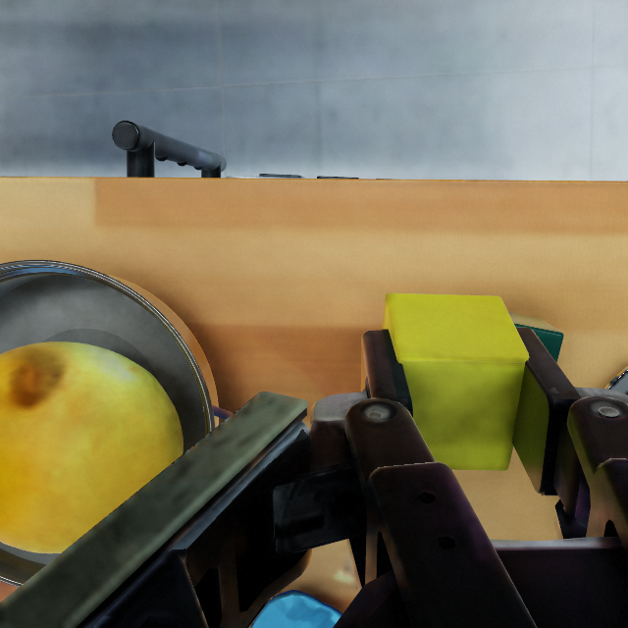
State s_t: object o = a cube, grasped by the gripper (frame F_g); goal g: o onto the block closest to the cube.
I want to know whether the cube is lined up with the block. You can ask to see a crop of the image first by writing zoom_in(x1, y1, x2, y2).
zoom_in(220, 150, 600, 530)
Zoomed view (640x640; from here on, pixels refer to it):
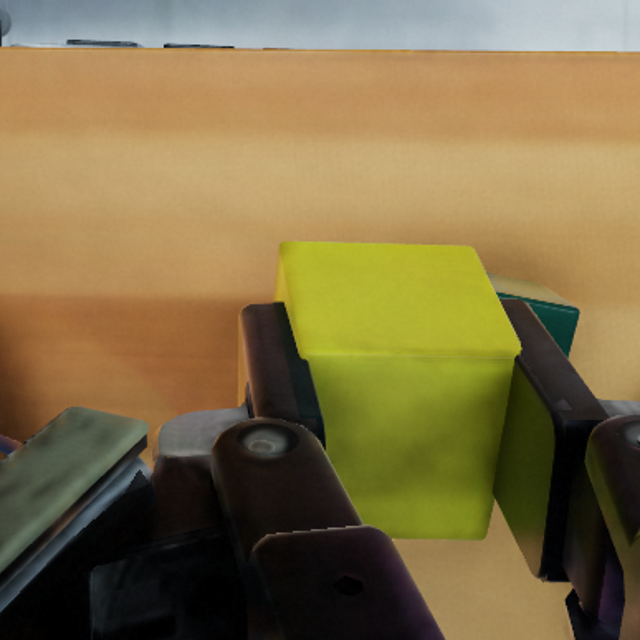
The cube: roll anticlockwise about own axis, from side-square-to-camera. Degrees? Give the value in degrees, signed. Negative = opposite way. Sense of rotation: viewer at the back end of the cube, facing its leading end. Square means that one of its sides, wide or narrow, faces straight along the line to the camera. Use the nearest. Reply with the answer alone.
-20
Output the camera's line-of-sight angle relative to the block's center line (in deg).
16
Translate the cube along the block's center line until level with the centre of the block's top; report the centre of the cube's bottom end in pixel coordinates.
(359, 320)
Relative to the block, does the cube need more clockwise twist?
Yes.
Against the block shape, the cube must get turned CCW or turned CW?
CW
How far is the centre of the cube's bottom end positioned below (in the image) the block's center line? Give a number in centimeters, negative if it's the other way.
-0.94
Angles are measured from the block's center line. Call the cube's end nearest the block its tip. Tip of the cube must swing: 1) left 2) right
2
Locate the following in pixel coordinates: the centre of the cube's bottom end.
(363, 330)
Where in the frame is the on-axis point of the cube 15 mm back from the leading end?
(380, 389)
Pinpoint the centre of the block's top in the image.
(466, 380)
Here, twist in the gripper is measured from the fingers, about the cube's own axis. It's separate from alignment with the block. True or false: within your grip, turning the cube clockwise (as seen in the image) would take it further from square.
True
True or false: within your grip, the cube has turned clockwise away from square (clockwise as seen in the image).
True
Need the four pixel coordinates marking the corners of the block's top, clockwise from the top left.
(396, 269), (583, 309), (535, 490), (354, 449)
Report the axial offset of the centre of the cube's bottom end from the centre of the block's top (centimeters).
0.89
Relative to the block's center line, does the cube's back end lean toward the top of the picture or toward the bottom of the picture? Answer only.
Down
